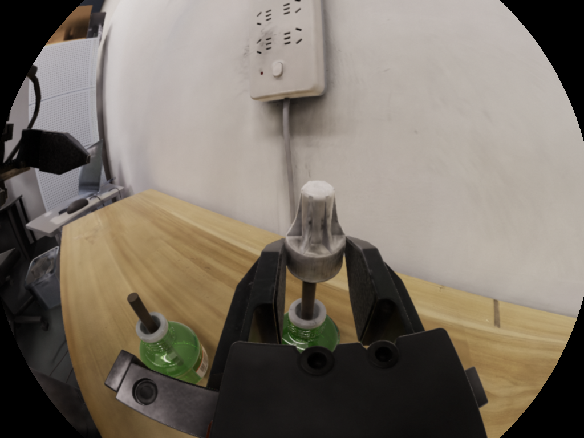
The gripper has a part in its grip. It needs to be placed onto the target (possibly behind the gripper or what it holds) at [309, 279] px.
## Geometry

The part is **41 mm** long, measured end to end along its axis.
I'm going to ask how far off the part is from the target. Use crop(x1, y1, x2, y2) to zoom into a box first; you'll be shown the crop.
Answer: crop(260, 200, 370, 310)
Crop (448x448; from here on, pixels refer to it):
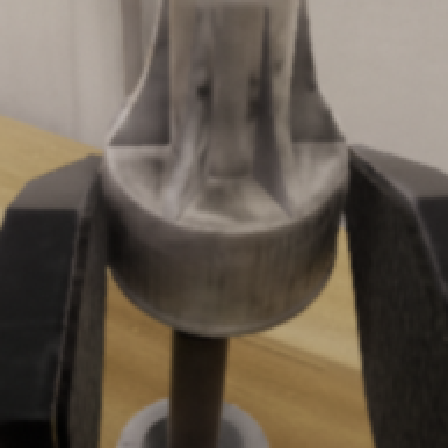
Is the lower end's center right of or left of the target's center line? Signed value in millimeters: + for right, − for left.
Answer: 1.6
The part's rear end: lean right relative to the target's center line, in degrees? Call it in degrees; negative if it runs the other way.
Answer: -1
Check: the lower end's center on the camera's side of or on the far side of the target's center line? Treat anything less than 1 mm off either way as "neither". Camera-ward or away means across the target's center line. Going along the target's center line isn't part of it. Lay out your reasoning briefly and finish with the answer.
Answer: Lower end at (220, 240), target at (201, 321)
Gap along the axis ≈ 6.4 mm
Pushed straight on, it lands at (217, 280)
Its miss has a component of 41.5 px away from the camera
Scale that way ≈ 5.39 px/mm
Offset = 41.5 / 5.39 = 7.7 mm
So: far side
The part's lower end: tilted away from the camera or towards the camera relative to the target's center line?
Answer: away
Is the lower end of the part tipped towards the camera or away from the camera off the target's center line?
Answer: away
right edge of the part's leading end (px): (335, 246)
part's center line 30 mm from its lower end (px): (231, 43)
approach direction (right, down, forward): [0.00, 0.90, 0.44]
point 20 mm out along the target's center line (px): (211, 181)
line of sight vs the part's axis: 39°
